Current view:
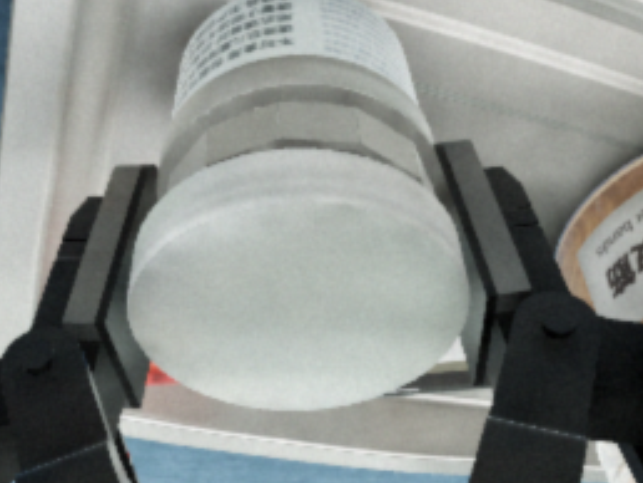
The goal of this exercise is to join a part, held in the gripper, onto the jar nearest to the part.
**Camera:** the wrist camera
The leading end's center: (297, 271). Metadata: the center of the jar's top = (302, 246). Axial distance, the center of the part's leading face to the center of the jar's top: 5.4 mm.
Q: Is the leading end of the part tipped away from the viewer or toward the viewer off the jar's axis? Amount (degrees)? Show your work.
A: If it were straight, the part would be seen about 49° from end-on
It's seen about 50° from end-on
Its back end leans 50 - 49 = 1° away from the viewer, so its leading end points toward the viewer
So: 1 degree toward
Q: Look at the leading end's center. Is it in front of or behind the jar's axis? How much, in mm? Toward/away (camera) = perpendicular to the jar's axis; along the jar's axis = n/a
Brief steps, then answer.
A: Leading end at (297, 271), jar at (302, 246)
Gap along the axis ≈ 5.4 mm
Pushed straight on, it lands at (296, 246)
Its miss has a component of 0.1 px away from the viewer
Scale that way ≈ 4.12 px/mm
Offset = 0.1 / 4.12 = 0.0 mm
So: 0.0 mm
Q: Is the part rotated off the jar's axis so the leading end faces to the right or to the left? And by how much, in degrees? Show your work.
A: Leading end at (297, 271)
10 mm back along its center line: (299, 321)
If it were straight, that would be at (299, 320)
The difference has a component of 0.8 px to the left
At about 6.58 px/mm, that's 0.8 / 6.58 = 0.1 mm
Its back end leans asin(0.1 / 10) = 1° that way, so its leading end points to the right
So: 1 degree right
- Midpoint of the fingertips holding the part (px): (296, 200)
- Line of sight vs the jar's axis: 47 degrees
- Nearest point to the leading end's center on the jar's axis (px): (303, 270)
